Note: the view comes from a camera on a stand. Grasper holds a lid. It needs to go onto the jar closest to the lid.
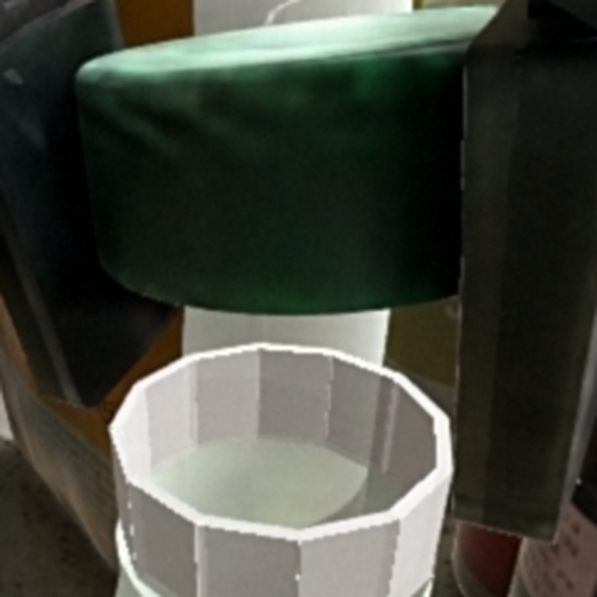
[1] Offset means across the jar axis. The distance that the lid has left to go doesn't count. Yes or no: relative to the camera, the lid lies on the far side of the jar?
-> Yes

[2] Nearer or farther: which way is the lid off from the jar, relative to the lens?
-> Farther

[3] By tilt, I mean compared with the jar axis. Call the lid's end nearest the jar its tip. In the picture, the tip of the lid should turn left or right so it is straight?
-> left

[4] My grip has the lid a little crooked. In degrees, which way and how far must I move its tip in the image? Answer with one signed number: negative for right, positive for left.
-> 4°

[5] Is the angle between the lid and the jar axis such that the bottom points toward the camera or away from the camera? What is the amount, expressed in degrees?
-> Toward, 2 degrees

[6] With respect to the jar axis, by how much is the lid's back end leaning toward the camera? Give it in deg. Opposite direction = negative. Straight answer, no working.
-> -2

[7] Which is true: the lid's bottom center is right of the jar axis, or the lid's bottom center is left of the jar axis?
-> Right

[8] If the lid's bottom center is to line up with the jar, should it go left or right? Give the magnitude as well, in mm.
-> Left, 2.4 mm
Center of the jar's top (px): (275, 423)
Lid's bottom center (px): (309, 232)
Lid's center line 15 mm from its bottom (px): (308, 65)
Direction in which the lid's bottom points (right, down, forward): [0.12, 0.87, 0.48]
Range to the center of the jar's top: 8.0 cm
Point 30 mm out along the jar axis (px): (286, 139)
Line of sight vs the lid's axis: 72 degrees
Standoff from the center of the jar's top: 20.2 mm
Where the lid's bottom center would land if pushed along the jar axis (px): (298, 405)
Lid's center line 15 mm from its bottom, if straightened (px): (319, 65)
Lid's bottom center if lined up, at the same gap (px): (282, 246)
